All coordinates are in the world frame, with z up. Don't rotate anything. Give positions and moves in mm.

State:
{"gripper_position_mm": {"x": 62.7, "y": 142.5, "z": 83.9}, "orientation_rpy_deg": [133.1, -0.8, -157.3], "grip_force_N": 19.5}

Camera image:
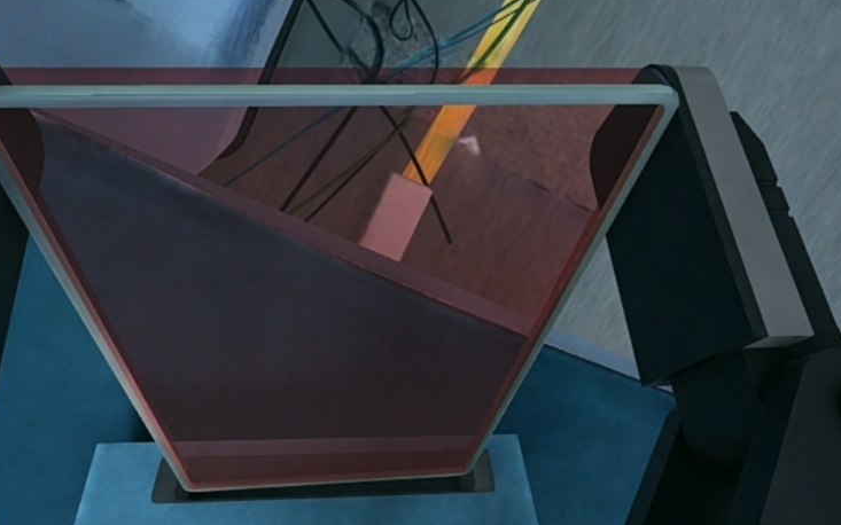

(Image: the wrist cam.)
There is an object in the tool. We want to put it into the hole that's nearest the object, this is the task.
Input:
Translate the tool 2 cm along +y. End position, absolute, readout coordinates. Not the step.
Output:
{"x": 62.7, "y": 162.5, "z": 83.9}

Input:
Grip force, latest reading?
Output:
19.5 N
